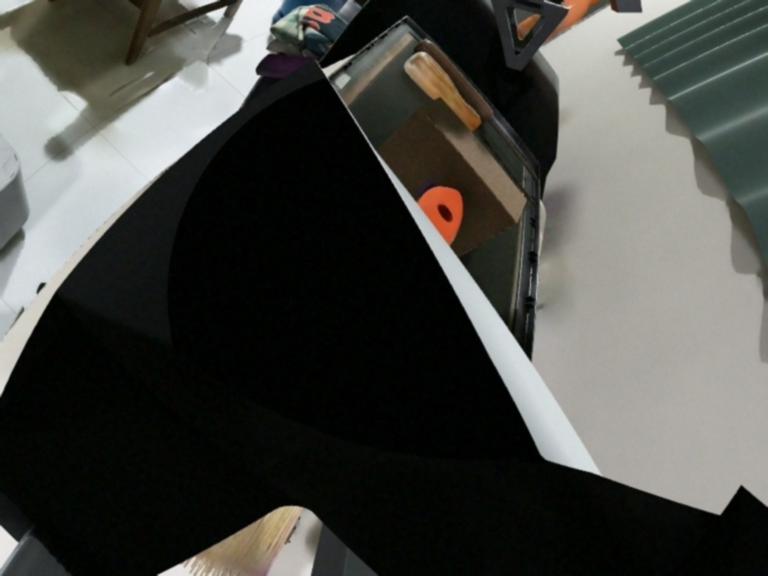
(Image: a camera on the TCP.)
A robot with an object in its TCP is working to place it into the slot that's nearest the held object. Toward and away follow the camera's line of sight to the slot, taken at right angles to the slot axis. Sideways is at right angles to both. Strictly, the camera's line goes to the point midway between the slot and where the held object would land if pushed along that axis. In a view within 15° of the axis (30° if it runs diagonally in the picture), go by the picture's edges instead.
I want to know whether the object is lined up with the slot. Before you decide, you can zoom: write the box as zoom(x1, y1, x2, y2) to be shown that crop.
zoom(400, 100, 560, 260)
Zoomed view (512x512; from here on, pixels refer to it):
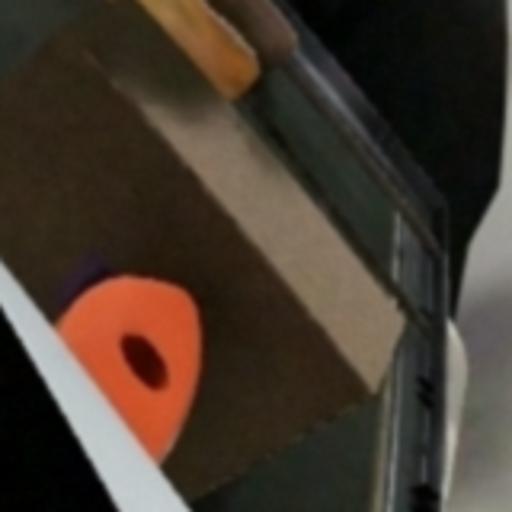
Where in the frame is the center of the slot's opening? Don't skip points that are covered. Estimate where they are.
(125, 338)
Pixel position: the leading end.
(176, 309)
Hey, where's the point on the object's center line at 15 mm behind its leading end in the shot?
(139, 351)
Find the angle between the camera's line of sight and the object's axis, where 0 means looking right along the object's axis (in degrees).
32
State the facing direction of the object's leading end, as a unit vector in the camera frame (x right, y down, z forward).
[0.49, -0.58, 0.65]
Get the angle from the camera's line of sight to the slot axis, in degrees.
34
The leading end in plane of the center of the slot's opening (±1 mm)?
No
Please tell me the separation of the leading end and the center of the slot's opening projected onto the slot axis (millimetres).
7.7
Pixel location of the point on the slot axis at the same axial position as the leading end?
(107, 359)
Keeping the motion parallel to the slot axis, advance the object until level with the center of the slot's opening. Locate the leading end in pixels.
(191, 289)
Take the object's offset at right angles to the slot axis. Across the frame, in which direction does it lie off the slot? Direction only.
right
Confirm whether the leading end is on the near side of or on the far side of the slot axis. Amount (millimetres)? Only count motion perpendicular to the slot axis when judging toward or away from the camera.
15.3 mm to the near side
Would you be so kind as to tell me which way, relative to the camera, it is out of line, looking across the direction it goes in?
Toward the camera
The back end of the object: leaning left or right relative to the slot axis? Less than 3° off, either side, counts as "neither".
neither
